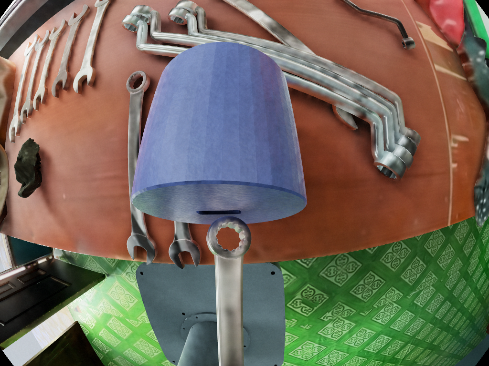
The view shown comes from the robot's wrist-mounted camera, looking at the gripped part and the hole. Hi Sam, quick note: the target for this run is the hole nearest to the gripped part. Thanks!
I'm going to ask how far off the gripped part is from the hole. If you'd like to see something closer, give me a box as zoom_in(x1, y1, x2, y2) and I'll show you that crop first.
zoom_in(140, 156, 350, 366)
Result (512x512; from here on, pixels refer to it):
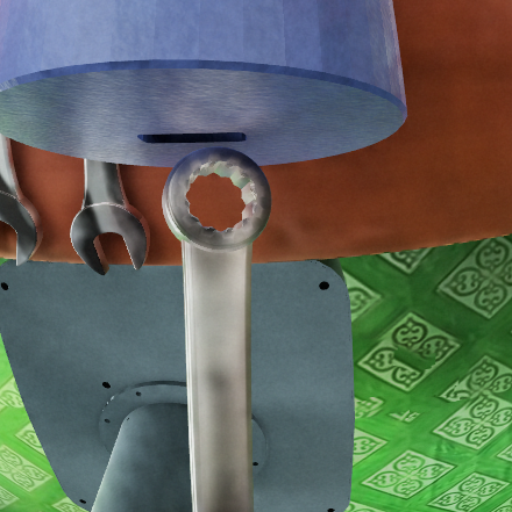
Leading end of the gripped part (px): (216, 149)
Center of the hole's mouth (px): (192, 138)
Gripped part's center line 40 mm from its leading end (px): (221, 432)
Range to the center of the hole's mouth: 7.2 cm
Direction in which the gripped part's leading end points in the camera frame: [-0.03, -0.89, 0.46]
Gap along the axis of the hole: 0.2 cm
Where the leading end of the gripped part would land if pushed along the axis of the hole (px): (216, 138)
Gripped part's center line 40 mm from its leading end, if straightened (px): (222, 422)
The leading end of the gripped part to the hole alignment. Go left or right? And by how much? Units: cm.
Left, 0.3 cm
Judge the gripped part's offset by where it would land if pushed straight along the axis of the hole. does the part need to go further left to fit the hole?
yes
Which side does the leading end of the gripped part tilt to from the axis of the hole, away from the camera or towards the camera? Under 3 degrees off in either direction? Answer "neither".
Away
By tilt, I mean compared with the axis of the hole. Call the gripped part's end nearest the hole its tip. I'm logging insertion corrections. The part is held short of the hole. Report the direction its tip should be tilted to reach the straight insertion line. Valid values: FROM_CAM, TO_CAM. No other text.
TO_CAM
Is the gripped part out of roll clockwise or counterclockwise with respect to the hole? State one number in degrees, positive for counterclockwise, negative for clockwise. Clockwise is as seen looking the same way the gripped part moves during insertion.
-19
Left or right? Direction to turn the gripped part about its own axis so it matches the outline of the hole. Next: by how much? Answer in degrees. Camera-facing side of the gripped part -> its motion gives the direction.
Left, 19 degrees
